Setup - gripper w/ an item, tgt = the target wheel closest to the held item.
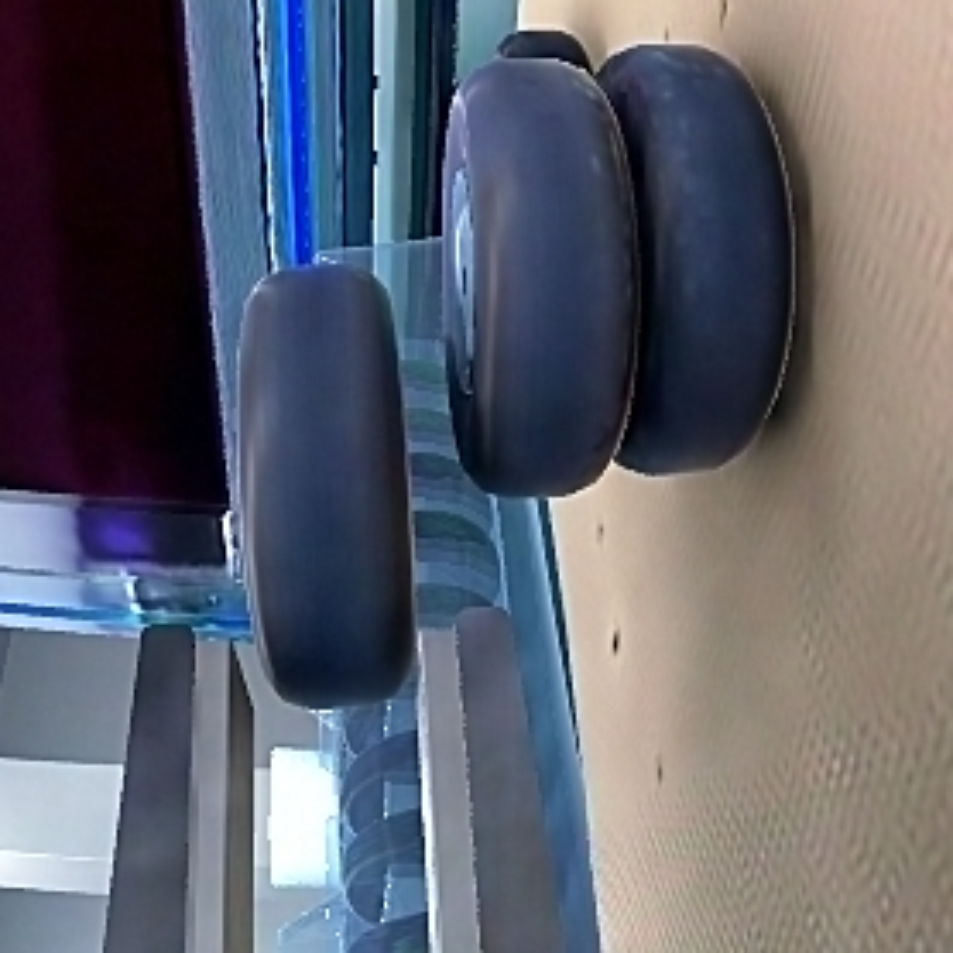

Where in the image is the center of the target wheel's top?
[455, 279]
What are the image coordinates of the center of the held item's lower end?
[404, 482]
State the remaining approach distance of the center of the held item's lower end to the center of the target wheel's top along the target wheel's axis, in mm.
5.5 mm
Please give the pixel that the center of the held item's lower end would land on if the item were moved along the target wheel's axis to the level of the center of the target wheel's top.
[459, 480]
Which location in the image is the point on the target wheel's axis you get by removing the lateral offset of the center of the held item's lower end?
[400, 280]
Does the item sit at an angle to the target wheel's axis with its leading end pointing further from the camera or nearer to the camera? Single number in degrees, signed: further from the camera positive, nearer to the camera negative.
-1.3
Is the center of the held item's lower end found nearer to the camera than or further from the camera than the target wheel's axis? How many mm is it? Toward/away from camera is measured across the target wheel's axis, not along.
Unclear from this view: probably between 9.0 mm nearer and 2.0 mm further. I'd look again from closer, or from another side.
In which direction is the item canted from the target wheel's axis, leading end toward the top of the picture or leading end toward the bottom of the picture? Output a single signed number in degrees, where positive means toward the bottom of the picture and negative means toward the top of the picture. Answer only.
-2.8
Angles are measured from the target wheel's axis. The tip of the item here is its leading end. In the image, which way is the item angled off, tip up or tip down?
Tip up
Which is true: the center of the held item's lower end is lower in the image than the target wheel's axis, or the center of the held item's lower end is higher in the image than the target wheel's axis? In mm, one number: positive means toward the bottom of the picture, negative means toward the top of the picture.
20.0
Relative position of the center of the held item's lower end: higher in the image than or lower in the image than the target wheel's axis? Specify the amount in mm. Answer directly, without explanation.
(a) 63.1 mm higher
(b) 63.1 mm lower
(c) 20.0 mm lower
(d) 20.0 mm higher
c
